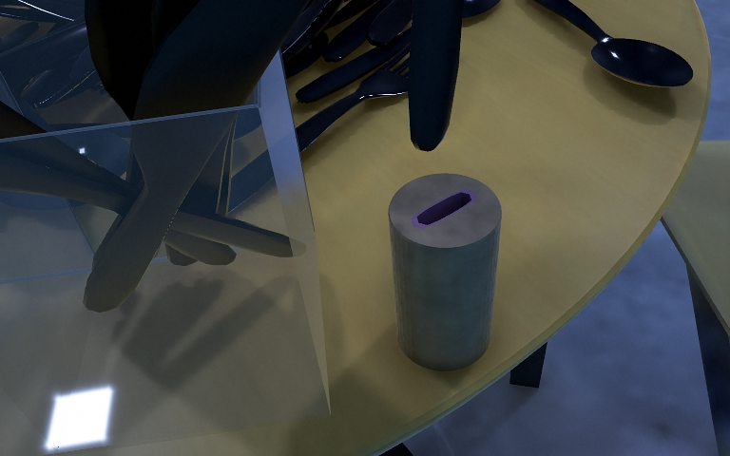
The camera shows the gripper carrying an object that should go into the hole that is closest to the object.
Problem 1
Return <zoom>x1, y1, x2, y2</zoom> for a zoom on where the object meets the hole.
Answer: <zoom>190, 0, 520, 330</zoom>
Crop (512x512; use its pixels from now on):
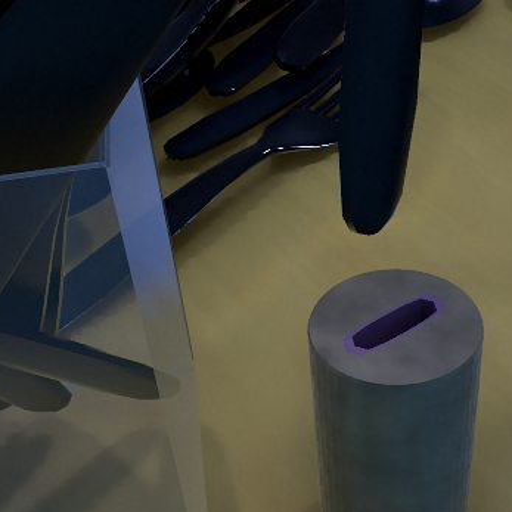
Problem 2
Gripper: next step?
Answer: Tilt the object's top 2 deg to the left and 4 deg away from the viewer, pivoting on its leading end. Move the object 3.6 mm to the right and 4.1 mm toward the viewer. Then guide it straight in.
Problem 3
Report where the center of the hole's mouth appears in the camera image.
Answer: (394, 323)
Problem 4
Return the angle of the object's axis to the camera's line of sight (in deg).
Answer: 50
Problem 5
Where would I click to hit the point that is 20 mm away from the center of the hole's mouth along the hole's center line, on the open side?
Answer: (395, 221)
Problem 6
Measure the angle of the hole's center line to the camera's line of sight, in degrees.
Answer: 48
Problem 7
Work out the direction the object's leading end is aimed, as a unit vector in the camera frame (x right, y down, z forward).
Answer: [0.04, 0.68, 0.73]
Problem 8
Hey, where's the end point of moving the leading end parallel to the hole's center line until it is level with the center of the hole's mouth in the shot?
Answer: (372, 306)
